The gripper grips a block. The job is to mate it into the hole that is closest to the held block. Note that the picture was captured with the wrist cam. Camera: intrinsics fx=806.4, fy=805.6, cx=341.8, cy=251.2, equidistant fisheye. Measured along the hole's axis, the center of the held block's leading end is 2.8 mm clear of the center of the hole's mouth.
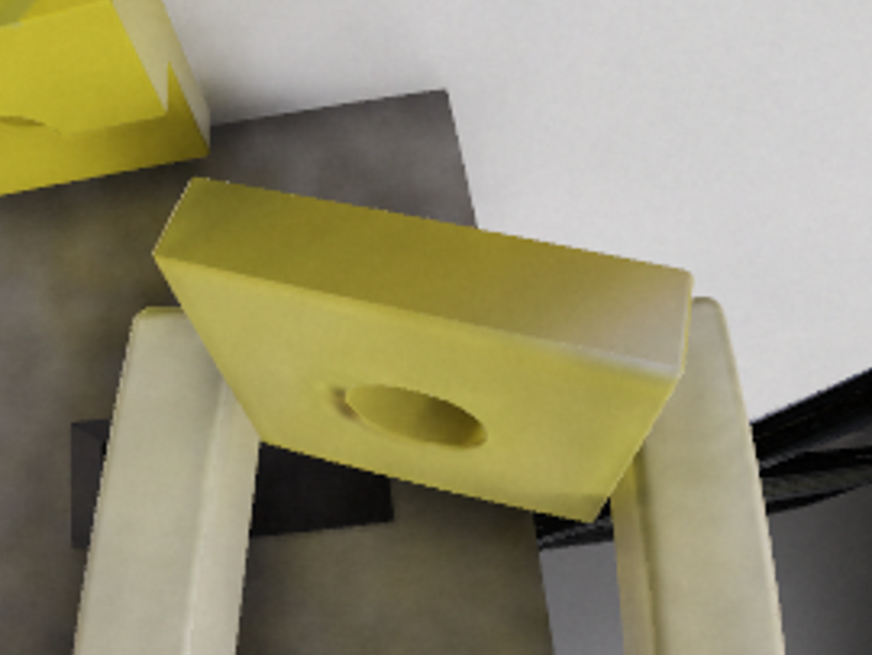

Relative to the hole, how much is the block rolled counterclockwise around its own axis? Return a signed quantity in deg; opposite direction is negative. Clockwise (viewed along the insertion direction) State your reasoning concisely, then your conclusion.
Across its leading end, its midline runs from (283, 382) to (605, 458)
Matched to the hole, that would run from (273, 443) to (604, 394)
So it's rolled about 23° clockwise
Answer: -23
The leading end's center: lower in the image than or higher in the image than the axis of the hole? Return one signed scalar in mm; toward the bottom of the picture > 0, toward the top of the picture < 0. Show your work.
Leading end at (440, 421), hole at (221, 471)
Gap along the axis ≈ 2.8 mm
Pushed straight in, it lands at (440, 426)
Its miss has a component of 40.5 px toward the top of the picture
Scale that way ≈ 6.43 px/mm
Offset = 40.5 / 6.43 = 6.3 mm
Answer: -6.3
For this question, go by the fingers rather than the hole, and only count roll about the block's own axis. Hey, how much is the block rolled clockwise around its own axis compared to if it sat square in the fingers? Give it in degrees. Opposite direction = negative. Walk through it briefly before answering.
Across its leading end, its midline runs from (283, 382) to (605, 458)
Square in the fingers, that would run from (273, 423) to (607, 415)
So it's rolled about 16° clockwise
Answer: 16
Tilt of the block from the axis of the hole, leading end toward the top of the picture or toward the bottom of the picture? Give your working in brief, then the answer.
Leading end at (440, 421)
50 mm back along its center line: (430, 222)
If it were straight, that would be at (435, 278)
The difference has a component of 58.6 px toward the top of the picture
At about 9.82 px/mm, that's 58.6 / 9.82 = 6.0 mm
Its back end leans asin(6.0 / 50) = 7° that way, so its leading end points toward the bottom of the picture
Answer: Down
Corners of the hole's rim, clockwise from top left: (70, 422), (377, 385), (394, 521), (71, 550)
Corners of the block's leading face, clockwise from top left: (304, 326), (617, 395), (592, 524), (260, 442)
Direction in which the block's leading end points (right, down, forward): [0.12, 0.55, 0.82]
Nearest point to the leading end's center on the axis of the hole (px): (216, 468)
